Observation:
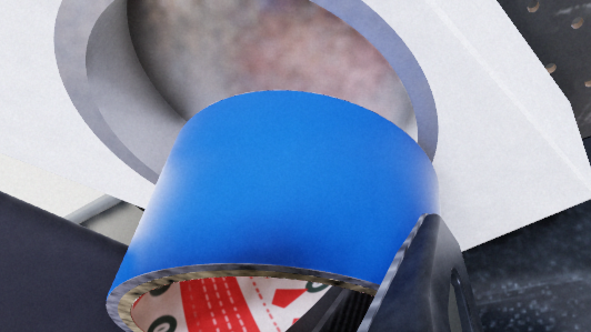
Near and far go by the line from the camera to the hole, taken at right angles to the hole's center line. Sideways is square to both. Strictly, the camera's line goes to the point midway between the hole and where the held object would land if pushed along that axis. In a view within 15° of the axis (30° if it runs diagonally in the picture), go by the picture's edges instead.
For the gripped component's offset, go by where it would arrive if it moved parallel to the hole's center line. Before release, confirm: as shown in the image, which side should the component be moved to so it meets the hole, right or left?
Left
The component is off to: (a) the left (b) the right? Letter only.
b
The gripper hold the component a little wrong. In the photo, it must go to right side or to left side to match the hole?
Left side
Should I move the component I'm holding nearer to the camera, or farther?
I should move it nearer.
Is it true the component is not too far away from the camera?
No
